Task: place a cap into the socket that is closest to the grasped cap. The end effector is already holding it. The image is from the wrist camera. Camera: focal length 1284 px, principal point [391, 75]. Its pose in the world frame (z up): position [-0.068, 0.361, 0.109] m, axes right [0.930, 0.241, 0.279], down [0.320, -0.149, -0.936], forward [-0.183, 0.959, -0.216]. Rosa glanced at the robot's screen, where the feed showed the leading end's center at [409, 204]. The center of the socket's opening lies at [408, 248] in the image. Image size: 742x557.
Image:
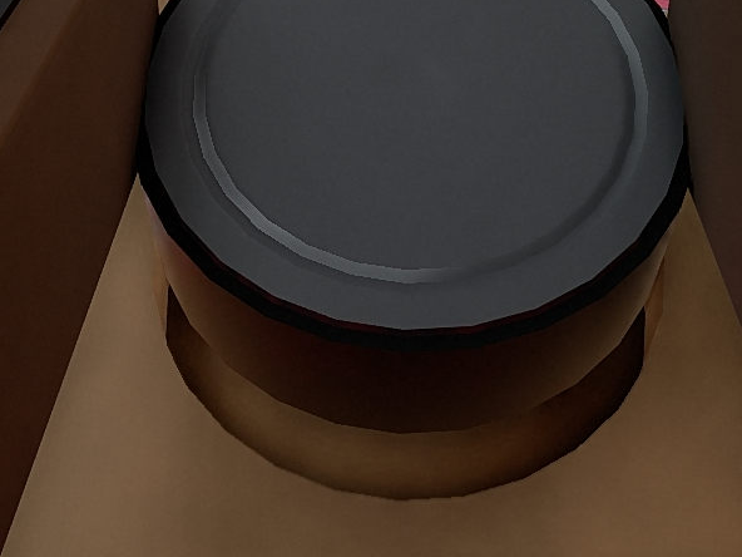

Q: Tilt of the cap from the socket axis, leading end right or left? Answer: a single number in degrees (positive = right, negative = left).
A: 0
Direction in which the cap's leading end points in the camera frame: [-0.01, 0.60, 0.80]

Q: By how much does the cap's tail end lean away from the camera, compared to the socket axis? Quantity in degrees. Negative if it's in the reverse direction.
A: -1

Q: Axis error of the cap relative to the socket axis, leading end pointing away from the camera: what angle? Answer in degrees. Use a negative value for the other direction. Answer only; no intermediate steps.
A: 1

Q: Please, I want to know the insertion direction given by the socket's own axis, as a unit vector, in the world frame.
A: [0.04, 0.66, -0.75]
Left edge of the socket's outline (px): [155, 233]
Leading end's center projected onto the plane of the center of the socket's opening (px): [406, 266]
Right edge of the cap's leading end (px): [656, 217]
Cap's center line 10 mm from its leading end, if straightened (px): [414, 119]

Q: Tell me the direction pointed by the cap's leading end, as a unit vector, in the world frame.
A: [0.04, 0.67, -0.74]

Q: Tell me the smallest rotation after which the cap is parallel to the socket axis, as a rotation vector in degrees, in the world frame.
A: [-1, 0, 0]

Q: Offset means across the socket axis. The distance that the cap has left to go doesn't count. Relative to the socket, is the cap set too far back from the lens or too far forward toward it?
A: Too far forward toward the lens, 2 mm.

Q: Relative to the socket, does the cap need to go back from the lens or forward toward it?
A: Back from the lens, 2 mm.
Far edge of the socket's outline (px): [419, 50]
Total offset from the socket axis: 2 mm
